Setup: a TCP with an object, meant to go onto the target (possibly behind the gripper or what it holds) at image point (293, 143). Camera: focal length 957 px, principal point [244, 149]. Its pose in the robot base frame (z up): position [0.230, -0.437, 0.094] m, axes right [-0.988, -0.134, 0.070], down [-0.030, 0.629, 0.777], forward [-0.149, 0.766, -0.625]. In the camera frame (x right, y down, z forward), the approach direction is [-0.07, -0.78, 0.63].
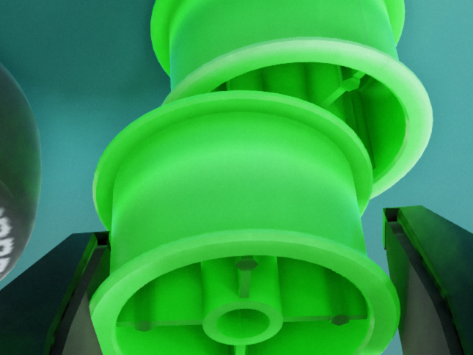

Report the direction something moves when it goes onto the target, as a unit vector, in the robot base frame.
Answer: [0.00, 0.00, -1.00]
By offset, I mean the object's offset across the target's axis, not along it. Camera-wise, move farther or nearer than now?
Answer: Nearer
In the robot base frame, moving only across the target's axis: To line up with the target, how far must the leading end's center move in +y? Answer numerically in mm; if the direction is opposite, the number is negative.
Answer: -5
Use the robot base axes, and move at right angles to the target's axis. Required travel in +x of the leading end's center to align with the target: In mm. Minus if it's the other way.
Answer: -7
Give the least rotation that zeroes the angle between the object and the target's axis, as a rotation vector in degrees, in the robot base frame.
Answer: [-4, -1, 0]
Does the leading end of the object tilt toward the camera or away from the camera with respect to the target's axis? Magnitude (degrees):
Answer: away, 4°
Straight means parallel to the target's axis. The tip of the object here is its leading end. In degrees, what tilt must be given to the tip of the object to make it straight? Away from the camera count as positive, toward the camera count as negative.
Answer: -4°
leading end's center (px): [233, 188]
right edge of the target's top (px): [434, 129]
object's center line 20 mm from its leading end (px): [243, 329]
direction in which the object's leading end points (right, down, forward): [-0.06, -0.73, 0.68]
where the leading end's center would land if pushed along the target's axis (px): [231, 169]
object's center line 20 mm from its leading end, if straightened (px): [245, 335]
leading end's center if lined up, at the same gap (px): [295, 162]
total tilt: 4°
